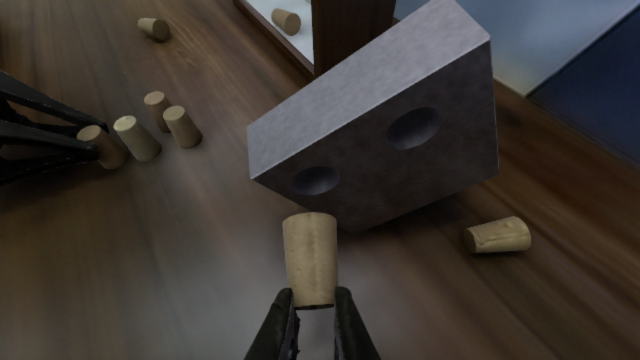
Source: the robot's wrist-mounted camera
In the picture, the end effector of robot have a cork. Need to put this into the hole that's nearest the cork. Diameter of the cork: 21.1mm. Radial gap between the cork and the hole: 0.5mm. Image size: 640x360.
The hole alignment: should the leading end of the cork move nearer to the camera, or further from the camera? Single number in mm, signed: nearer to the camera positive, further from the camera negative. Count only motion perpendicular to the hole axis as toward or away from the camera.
-2
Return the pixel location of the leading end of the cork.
[309, 222]
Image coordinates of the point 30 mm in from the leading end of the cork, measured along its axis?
[314, 306]
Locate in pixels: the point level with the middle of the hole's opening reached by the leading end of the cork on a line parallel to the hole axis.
[301, 182]
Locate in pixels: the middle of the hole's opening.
[315, 181]
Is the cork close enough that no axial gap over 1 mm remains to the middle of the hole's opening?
no
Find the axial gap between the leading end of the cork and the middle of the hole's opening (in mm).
19 mm
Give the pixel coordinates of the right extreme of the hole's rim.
[339, 176]
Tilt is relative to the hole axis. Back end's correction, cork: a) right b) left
a
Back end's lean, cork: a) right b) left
b
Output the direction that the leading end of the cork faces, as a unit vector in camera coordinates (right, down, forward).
[-0.08, -0.86, 0.50]
